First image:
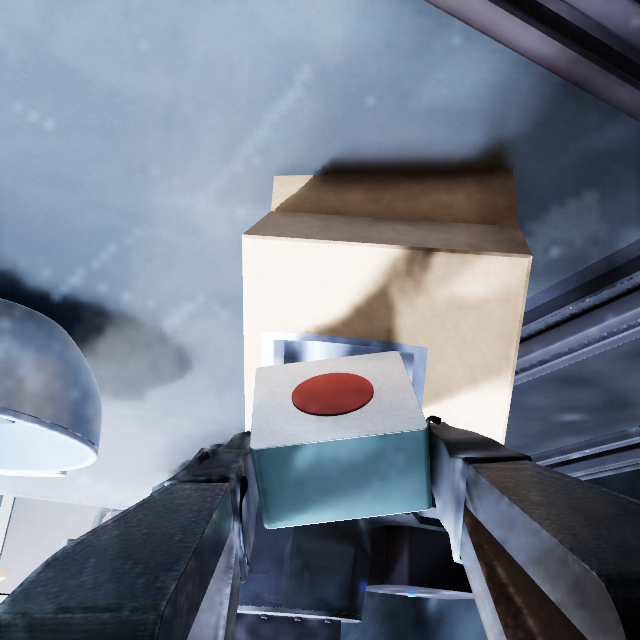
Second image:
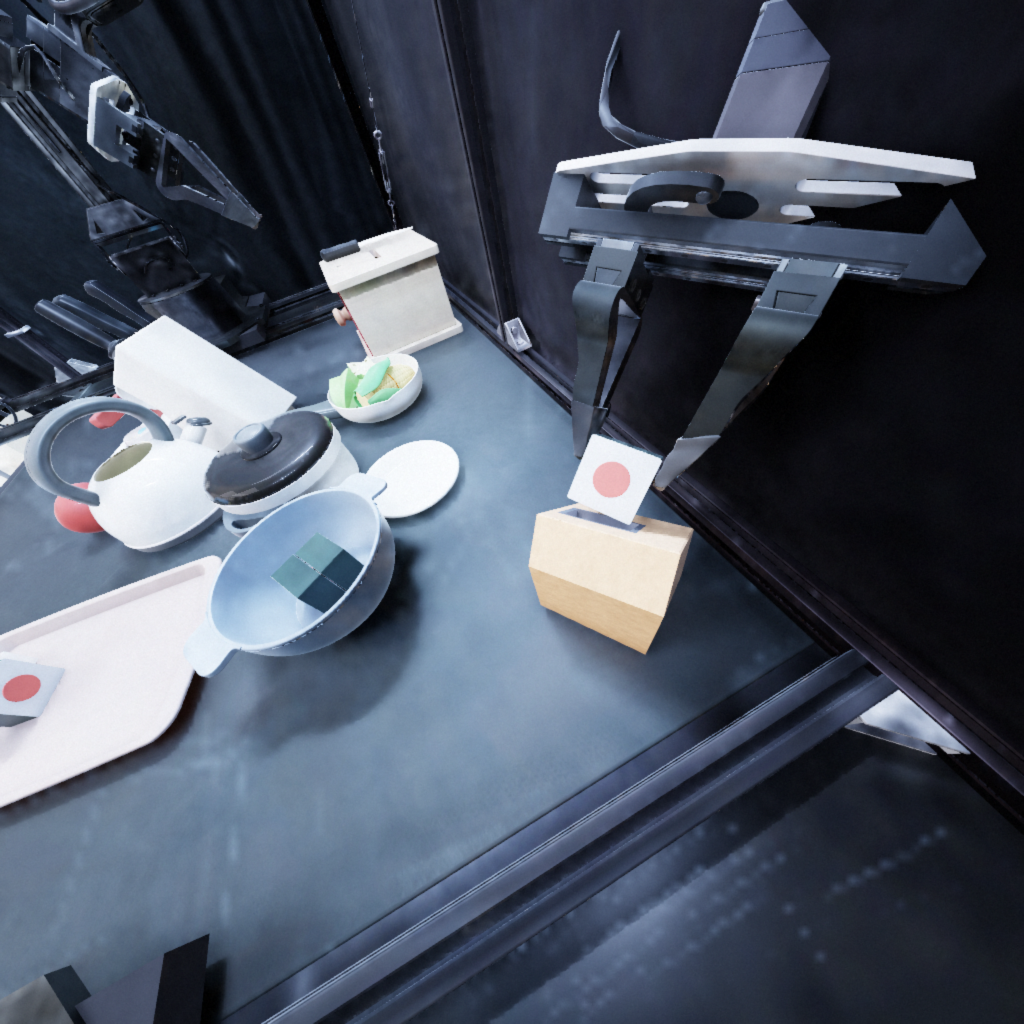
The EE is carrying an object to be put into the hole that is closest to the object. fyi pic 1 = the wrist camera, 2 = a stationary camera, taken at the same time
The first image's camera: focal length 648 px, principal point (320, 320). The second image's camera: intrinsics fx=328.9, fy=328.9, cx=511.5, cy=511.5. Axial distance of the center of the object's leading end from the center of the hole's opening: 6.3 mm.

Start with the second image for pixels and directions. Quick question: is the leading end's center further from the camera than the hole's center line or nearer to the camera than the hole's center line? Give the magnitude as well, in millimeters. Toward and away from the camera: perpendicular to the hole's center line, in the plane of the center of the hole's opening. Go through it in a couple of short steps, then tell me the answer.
The second image: leading end at (600, 507), hole at (601, 518)
The first image: leading end at (331, 393), hole at (341, 382)
Let g be the gap along the axis, d the offset away from the second image's camera, and s the offset to the right in the second image
s ≈ -1.5 mm
In the second image it looks 6.2 mm out along the axis: 0.98 g + 0.21 d = 6.2
In the first image it looks 3.5 mm out along the axis: 0.46 g - 0.77 d - 0.44 s = 3.5
Solving: g = 6.3 mm, d = 0.1 mm
Answer: 0.1 mm further
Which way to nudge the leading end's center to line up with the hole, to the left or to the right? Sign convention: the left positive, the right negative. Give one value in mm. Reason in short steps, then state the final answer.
Leading end at (600, 507), hole at (601, 518)
Gap along the axis ≈ 6.3 mm
Pushed straight in, it lands at (598, 518)
Its miss has a component of 2.8 px to the left
Scale that way ≈ 1.87 px/mm
Offset = 2.8 / 1.87 = 1.5 mm
Answer: -1.5
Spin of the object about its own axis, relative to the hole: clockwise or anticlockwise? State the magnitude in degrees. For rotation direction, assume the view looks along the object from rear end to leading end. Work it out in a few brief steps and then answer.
Across its leading end, its midline runs from (571, 494) to (632, 521)
Matched to the hole, that would run from (573, 493) to (631, 522)
So it's rolled about 8° anticlockwise
Answer: 8° anticlockwise
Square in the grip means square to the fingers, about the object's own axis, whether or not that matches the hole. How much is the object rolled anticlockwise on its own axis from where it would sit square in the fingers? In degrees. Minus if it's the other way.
5
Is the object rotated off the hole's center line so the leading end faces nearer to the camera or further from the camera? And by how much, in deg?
5° further
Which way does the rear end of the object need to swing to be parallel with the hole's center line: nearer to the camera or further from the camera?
Further
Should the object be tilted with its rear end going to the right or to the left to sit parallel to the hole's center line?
Left
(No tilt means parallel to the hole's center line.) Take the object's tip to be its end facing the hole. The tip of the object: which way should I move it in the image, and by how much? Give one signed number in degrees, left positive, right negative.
-12°
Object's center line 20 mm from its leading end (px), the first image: (337, 437)
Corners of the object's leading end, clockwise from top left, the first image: (255, 367), (399, 350), (403, 419), (267, 435)
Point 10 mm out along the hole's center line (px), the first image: (335, 400)
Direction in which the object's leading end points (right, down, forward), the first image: [-0.05, -0.39, 0.92]
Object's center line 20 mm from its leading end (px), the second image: (615, 473)
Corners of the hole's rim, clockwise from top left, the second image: (563, 513), (578, 509), (639, 524), (629, 531)
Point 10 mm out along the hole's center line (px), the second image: (605, 501)
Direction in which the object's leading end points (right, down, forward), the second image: [-0.30, 0.88, 0.36]
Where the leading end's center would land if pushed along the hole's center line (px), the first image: (335, 382)
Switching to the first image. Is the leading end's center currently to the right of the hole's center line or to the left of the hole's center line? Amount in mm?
1.4 mm left
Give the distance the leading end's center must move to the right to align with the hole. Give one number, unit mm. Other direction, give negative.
1.4
